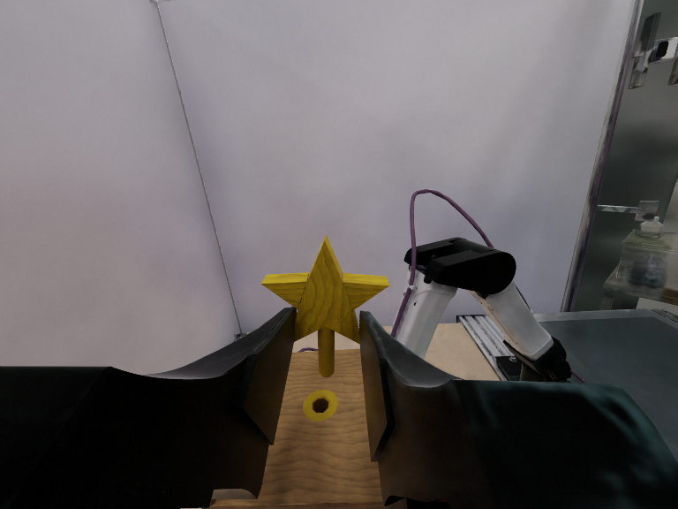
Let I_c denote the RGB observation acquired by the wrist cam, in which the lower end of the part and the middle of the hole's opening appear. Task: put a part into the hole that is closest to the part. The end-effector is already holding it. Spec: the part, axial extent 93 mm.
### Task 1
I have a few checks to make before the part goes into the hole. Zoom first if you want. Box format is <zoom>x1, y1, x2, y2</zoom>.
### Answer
<zoom>270, 330, 380, 440</zoom>
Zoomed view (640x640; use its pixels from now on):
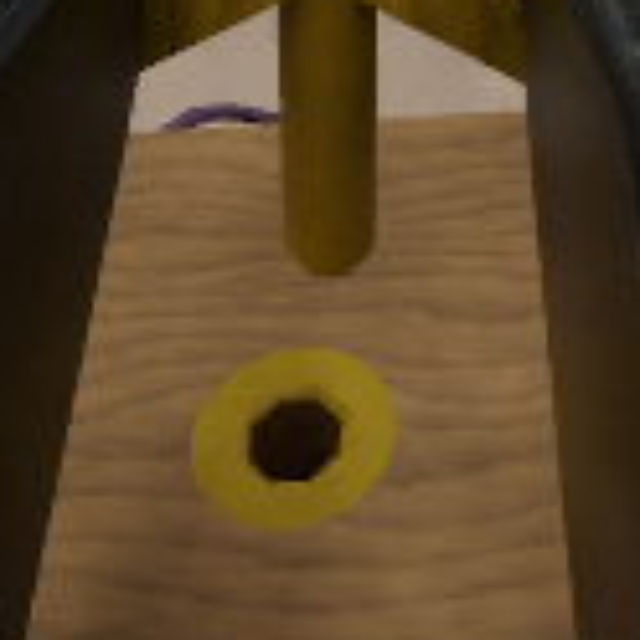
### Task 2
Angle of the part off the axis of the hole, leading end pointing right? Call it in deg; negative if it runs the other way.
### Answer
-5
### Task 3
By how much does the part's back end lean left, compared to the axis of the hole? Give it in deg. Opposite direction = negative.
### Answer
-5
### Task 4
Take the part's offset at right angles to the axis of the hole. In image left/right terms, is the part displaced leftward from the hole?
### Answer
No
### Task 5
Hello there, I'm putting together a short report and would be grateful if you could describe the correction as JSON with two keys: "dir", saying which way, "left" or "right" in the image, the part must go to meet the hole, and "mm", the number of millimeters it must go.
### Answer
{"dir": "left", "mm": 7.2}
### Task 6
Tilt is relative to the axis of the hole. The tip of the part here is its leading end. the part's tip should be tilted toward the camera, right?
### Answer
yes
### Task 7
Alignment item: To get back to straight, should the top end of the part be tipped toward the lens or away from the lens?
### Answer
The top end should be tipped 5° away from the lens.
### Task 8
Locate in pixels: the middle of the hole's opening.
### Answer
x=293, y=432
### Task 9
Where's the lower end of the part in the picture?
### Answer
x=330, y=249
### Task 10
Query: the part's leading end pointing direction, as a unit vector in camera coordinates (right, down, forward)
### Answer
[-0.01, 0.93, 0.38]
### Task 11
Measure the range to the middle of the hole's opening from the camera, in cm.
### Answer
20.0 cm
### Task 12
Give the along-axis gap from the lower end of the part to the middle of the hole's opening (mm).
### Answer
26.0 mm
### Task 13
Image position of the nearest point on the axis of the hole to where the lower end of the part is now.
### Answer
x=265, y=256
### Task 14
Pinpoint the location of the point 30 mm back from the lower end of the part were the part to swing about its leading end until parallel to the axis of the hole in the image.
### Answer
x=298, y=23
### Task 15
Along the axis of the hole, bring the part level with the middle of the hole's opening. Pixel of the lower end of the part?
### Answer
x=355, y=426
